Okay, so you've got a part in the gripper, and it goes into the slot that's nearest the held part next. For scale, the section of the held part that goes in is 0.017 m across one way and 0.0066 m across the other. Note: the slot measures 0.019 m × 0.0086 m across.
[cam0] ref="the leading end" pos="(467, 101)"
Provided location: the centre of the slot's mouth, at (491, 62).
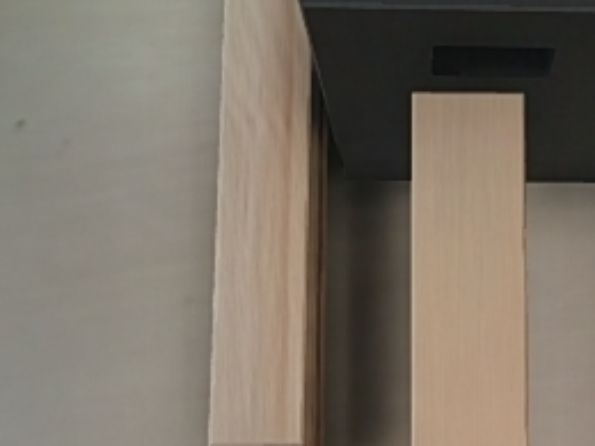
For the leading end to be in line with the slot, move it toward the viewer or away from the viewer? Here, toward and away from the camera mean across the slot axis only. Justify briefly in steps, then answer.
Leading end at (467, 101), slot at (491, 62)
Gap along the axis ≈ 7.4 mm
Pushed straight in, it lands at (467, 56)
Its miss has a component of 6.4 px toward the viewer
Scale that way ≈ 3.62 px/mm
Offset = 6.4 / 3.62 = 1.8 mm
Answer: Away

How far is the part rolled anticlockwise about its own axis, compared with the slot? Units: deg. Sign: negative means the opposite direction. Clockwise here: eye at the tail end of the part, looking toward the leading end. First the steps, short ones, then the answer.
Across its leading end, its midline runs from (412, 101) to (522, 101)
Matched to the slot, that would run from (412, 100) to (522, 102)
So it's rolled about 1° anticlockwise
Answer: 1
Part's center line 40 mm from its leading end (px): (469, 356)
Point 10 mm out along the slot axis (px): (492, 122)
